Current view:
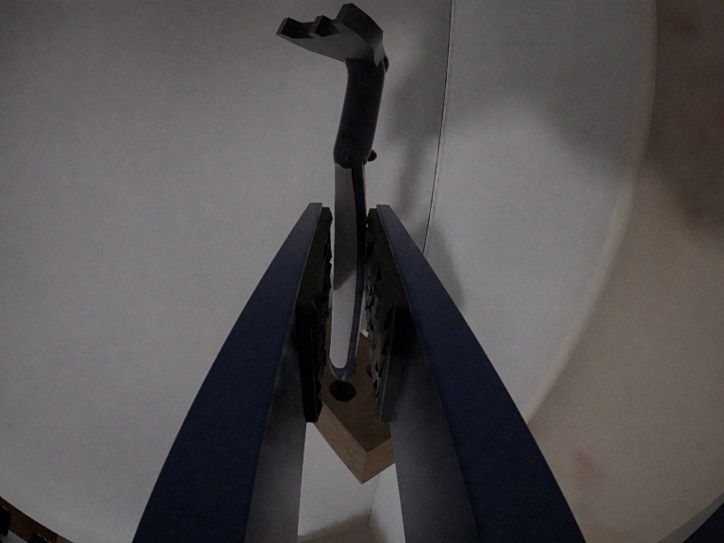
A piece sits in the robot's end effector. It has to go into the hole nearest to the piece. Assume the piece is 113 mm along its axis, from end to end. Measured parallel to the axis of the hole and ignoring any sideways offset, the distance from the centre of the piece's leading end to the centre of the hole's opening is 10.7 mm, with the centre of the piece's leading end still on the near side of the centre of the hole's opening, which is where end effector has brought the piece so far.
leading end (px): (342, 373)
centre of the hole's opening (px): (342, 390)
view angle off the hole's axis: 39°
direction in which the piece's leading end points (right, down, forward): [-0.06, 0.79, 0.60]
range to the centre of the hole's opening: 13.2 cm
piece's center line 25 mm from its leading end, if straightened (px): (343, 323)
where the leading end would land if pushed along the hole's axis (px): (342, 390)
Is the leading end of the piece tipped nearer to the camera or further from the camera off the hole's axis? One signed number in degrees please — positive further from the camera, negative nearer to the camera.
8
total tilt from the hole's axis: 8°
